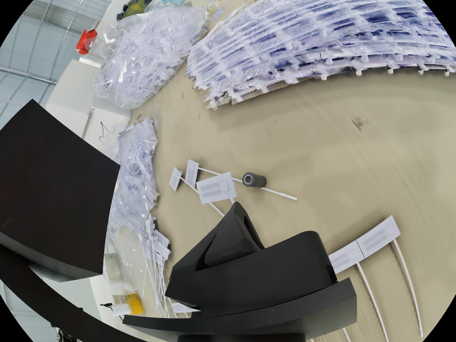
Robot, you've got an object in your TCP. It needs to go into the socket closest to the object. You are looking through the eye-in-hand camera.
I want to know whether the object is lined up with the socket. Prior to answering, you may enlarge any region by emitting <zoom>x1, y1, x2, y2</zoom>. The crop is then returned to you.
<zoom>190, 140, 290, 240</zoom>
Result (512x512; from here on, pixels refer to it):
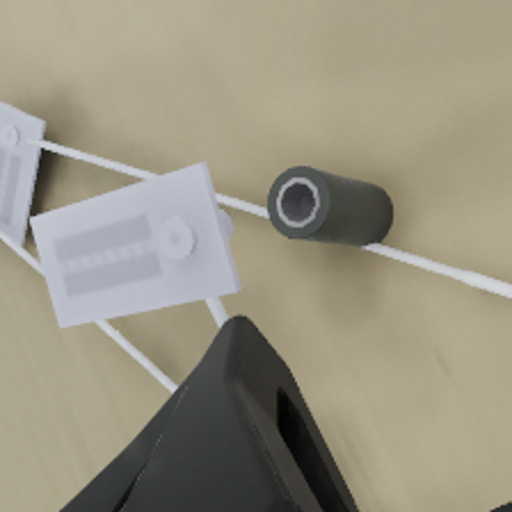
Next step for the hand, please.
Tilt the object's rear end 13 degrees up in the image and 5 degrees away from the camera, pivoting on its leading end. Move the object 7 mm up in the image and 4 mm away from the camera. Then slide it straight in.
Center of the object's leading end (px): (217, 226)
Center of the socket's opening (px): (297, 202)
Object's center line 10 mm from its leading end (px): (182, 237)
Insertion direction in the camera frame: [0.61, 0.14, 0.78]
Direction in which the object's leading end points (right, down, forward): [0.56, -0.10, 0.82]
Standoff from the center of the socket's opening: 30 mm
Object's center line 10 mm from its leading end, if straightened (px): (179, 221)
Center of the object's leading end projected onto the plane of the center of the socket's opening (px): (310, 238)
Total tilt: 14 degrees
